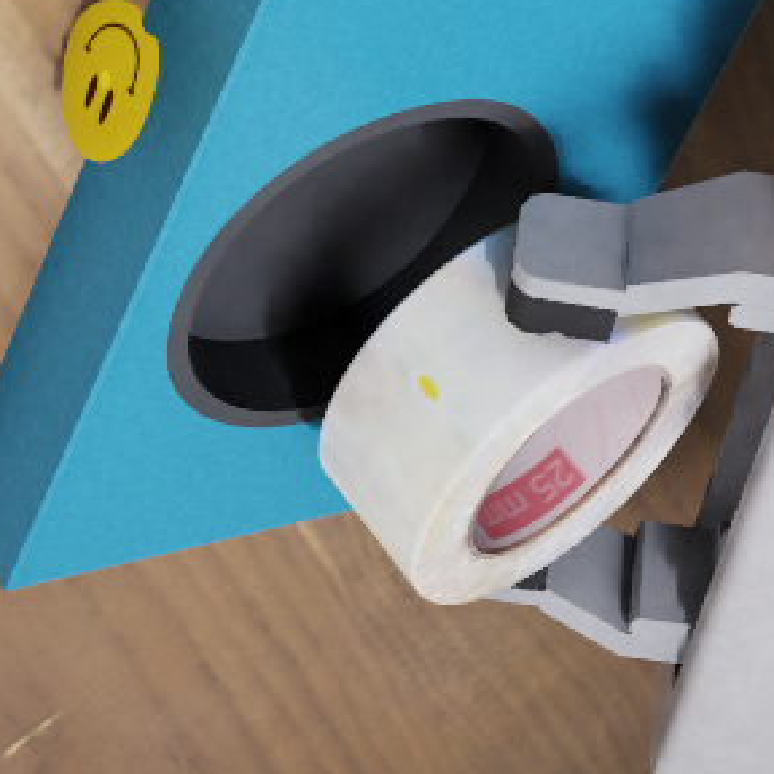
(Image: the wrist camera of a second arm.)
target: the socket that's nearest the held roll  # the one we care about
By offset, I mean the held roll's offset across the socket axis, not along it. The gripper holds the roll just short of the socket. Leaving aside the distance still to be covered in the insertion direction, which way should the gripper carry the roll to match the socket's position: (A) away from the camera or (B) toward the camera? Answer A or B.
B
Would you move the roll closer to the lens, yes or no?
Yes
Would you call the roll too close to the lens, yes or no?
No
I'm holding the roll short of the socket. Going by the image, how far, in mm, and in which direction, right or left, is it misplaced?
6.5 mm, right
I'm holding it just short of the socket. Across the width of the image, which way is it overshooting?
To the right.
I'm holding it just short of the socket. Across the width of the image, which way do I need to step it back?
To the left.
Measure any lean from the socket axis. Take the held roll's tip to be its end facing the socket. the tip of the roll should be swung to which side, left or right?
right
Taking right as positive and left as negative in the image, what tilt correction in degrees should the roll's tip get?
5°
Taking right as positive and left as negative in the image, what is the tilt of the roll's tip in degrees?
-5°
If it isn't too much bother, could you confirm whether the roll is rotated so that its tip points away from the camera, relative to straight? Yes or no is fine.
No
